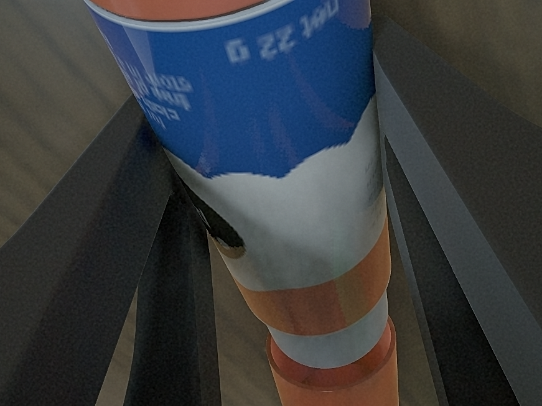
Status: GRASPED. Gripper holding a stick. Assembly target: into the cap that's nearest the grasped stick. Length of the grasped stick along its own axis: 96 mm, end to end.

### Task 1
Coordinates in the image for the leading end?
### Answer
(327, 311)

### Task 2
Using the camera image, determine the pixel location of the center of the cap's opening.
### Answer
(330, 336)

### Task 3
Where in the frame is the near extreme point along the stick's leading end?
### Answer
(338, 367)

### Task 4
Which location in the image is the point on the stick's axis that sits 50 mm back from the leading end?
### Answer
(278, 143)

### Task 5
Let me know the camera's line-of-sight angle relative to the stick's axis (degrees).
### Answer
27 degrees

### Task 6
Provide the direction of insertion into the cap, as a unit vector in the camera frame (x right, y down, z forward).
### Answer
[0.13, 0.77, 0.62]

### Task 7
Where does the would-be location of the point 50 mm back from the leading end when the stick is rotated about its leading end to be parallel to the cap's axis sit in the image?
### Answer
(287, 77)

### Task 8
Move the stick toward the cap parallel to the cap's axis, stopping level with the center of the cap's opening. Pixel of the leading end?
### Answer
(331, 336)

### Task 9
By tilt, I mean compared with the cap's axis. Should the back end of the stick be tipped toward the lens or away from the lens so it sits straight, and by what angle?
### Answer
Away from the lens, 17°

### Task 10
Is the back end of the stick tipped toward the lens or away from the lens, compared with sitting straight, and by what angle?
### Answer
Toward the lens, 17°

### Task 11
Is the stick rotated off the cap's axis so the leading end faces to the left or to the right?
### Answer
right

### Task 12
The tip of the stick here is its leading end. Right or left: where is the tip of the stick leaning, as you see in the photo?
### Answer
right
